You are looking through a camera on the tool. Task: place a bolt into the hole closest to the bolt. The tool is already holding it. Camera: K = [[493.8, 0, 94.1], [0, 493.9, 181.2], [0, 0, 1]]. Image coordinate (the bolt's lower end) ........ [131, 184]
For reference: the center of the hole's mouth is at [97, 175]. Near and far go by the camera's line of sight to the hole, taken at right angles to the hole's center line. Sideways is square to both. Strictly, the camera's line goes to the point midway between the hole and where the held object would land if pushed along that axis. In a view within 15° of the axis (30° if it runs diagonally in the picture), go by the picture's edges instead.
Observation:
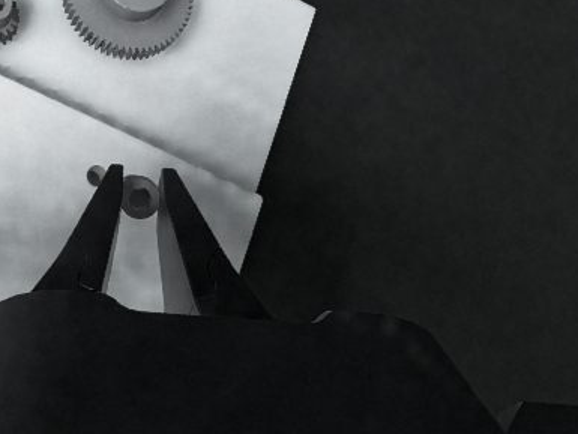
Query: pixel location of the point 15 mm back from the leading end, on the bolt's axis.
[136, 191]
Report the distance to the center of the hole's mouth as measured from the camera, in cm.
20.9 cm
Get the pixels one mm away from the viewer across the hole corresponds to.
2.3
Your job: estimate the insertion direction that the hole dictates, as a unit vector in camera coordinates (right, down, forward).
[-0.22, 0.13, 0.97]
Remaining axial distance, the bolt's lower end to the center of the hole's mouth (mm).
30.4 mm
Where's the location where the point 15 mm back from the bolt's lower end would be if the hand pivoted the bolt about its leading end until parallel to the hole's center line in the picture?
[144, 179]
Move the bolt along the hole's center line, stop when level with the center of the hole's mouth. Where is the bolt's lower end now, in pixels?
[110, 193]
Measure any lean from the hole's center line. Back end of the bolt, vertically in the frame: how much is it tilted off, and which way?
9.1°, down
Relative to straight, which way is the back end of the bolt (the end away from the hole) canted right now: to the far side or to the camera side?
Camera side
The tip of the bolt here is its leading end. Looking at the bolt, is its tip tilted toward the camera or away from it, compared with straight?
away
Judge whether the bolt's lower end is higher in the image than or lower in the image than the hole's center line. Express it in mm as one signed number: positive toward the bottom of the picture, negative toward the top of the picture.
9.3
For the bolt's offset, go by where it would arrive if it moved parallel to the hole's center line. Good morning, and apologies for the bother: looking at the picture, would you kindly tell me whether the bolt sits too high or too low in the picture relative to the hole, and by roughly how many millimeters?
Too low, by 9.3 mm
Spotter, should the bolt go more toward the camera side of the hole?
Yes
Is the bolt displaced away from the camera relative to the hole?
Yes
